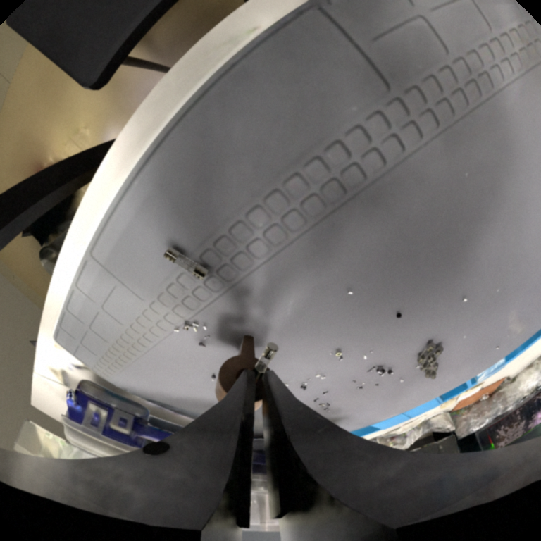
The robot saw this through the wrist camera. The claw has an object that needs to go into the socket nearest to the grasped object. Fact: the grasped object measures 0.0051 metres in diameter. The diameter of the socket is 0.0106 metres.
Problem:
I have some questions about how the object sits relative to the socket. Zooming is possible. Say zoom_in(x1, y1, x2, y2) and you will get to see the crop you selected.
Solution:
zoom_in(230, 310, 340, 420)
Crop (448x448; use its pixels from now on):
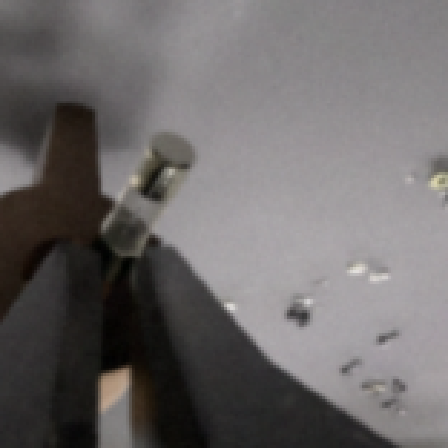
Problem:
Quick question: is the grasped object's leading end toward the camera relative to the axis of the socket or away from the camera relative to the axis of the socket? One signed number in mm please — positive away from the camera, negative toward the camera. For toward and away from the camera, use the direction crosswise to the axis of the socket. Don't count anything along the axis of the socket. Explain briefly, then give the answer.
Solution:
Leading end at (105, 265), socket at (66, 276)
Gap along the axis ≈ 11.1 mm
Pushed straight in, it lands at (83, 308)
Its miss has a component of 21.5 px toward the camera
Scale that way ≈ 7.2 px/mm
Offset = 21.5 / 7.2 = 3.0 mm
=> -3.0
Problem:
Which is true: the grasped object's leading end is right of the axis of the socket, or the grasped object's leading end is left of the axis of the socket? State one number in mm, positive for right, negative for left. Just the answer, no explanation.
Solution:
+3.5
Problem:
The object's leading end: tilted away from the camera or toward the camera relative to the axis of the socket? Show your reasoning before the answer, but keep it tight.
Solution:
Leading end at (105, 265)
10 mm back along its center line: (139, 209)
If it were straight, that would be at (128, 220)
The difference has a component of 16.2 px away from the camera
At about 7.97 px/mm, that's 16.2 / 7.97 = 2.0 mm
Its back end leans asin(2.0 / 10) = 12° that way, so its leading end points toward the camera
=> toward
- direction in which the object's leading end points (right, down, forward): [-0.37, 0.83, 0.41]
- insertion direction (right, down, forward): [-0.27, 0.77, 0.58]
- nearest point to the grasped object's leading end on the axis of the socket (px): (86, 231)
